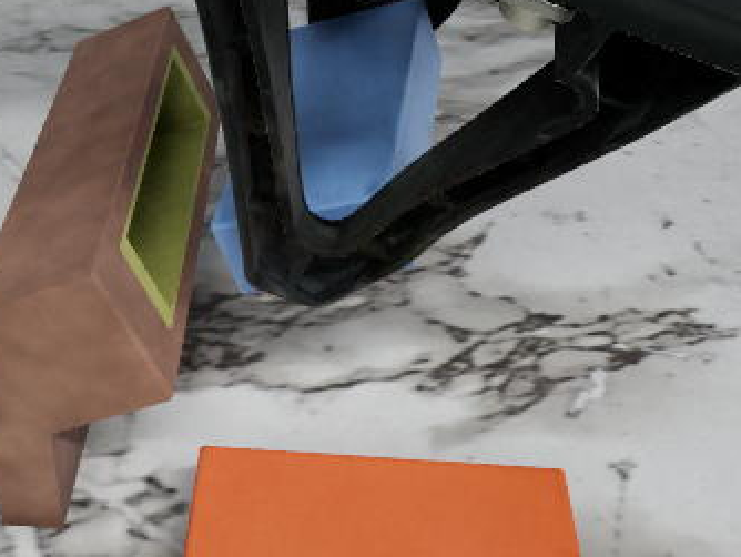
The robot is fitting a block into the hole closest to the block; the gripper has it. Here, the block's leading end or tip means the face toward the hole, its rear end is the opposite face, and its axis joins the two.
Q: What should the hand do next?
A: Swing the block's rear end 7° toward the top of the picture and 6° to the far side, pivoting on its leading end. Shift the block 2 mm toward the top of the picture. Then slide it straight in.
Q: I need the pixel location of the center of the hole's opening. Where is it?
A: (172, 171)
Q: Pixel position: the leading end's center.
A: (261, 151)
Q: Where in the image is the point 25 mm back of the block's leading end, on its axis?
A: (398, 123)
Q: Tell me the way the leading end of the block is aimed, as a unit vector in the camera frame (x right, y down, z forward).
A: [-0.90, 0.15, 0.41]
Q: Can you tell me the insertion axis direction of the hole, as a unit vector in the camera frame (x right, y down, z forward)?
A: [-0.90, 0.29, 0.32]
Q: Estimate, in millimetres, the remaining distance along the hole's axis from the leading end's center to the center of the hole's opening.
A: 17 mm
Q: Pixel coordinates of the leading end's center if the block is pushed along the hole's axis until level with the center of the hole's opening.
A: (176, 181)
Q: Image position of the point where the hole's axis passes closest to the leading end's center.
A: (257, 141)
